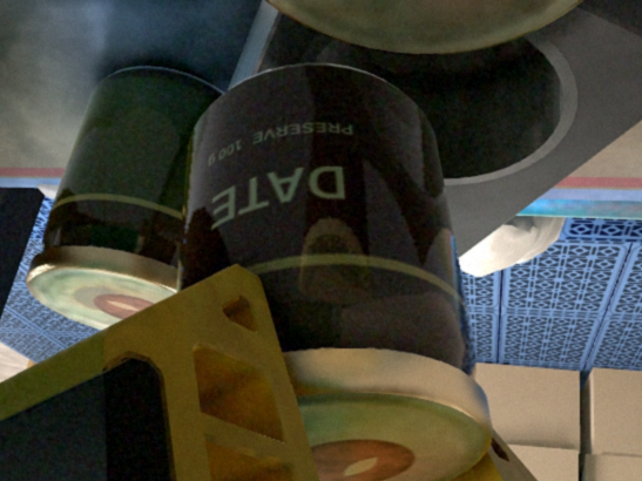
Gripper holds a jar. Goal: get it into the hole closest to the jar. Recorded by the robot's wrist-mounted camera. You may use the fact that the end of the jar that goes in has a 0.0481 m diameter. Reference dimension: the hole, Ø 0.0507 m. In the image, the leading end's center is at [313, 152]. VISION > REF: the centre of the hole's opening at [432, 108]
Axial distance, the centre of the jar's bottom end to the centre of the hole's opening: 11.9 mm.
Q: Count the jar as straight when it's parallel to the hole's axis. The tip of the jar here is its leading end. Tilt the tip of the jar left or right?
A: Right

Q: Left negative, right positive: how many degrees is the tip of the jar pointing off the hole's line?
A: -11°

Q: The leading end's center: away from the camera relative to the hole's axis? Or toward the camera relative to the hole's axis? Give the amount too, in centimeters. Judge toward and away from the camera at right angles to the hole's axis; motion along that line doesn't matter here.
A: away, 0.4 cm

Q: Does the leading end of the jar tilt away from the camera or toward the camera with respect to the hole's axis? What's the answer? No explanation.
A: away

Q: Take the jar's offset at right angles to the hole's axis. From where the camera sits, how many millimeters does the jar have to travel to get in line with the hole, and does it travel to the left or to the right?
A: 22 mm, to the right
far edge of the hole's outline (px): [414, 177]
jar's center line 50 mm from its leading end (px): [326, 379]
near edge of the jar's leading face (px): [313, 57]
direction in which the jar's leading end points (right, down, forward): [-0.08, -0.82, 0.56]
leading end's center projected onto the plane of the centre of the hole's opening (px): [322, 104]
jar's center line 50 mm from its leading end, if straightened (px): [269, 396]
